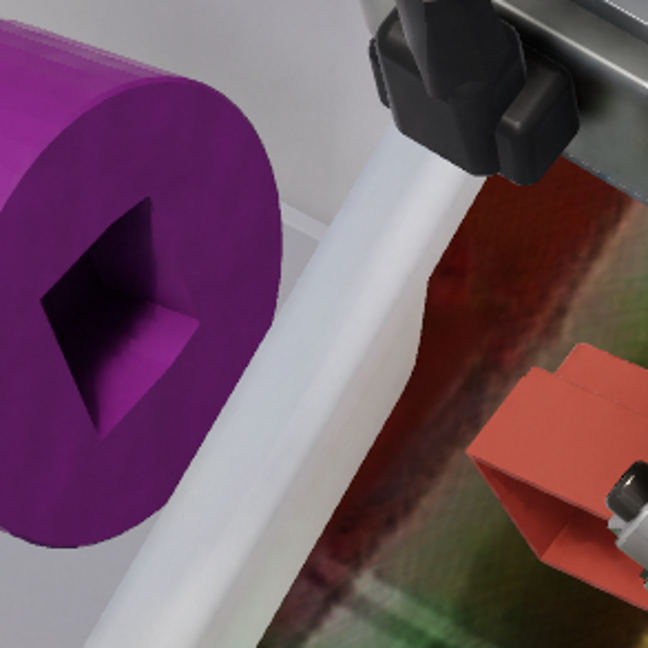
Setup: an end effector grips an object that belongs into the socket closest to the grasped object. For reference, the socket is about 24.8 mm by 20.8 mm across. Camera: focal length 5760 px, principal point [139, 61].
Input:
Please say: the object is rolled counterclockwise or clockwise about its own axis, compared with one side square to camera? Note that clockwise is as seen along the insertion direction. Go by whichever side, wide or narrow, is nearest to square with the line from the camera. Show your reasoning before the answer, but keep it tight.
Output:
Across its leading end, its midline runs from [502, 506] to [597, 383]
Square to the camera, that would run from [516, 518] to [583, 370]
So it's rolled about 21° clockwise
Answer: Clockwise
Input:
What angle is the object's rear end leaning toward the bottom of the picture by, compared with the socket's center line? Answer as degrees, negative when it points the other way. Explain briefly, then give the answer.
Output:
Leading end at [550, 444]
10 mm back along its center line: [614, 473]
If it were straight, that would be at [618, 470]
The difference has a component of 4.9 px toward the bottom of the picture
At about 8.78 px/mm, that's 4.9 / 8.78 = 0.6 mm
Its rear end leans asin(0.6 / 10) = 3° that way, so its leading end points toward the top of the picture
Answer: 3
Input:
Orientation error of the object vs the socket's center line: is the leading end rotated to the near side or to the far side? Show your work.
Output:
Leading end at [550, 444]
10 mm back along its center line: [614, 473]
If it were straight, that would be at [618, 470]
The difference has a component of 2.7 px to the near side
At about 4.86 px/mm, that's 2.7 / 4.86 = 0.6 mm
Its rear end leans asin(0.6 / 10) = 3° that way, so its leading end points to the far side
Answer: Far side
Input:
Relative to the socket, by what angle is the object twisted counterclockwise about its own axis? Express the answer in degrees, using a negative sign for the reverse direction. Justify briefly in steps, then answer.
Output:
Across its leading end, its midline runs from [502, 506] to [597, 383]
Matched to the socket, that would run from [498, 497] to [601, 392]
So it's rolled about 11° counterclockwise
Answer: 11
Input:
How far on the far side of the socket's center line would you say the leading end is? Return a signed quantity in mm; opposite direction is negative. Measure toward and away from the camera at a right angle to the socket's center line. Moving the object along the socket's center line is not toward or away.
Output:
1.3
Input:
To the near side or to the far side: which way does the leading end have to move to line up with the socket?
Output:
Near side
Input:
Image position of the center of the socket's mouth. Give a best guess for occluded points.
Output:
[123, 315]
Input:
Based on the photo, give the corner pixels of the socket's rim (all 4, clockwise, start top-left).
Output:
[146, 187], [203, 329], [100, 441], [39, 299]
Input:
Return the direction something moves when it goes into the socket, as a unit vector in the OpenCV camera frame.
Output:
[-0.73, -0.25, 0.63]
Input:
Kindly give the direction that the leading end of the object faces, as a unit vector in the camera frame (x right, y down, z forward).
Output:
[-0.68, -0.29, 0.68]
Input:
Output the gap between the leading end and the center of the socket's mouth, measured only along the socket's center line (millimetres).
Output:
64.5 mm
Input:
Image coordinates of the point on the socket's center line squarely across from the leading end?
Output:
[534, 469]
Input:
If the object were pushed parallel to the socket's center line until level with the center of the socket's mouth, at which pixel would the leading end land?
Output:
[138, 292]
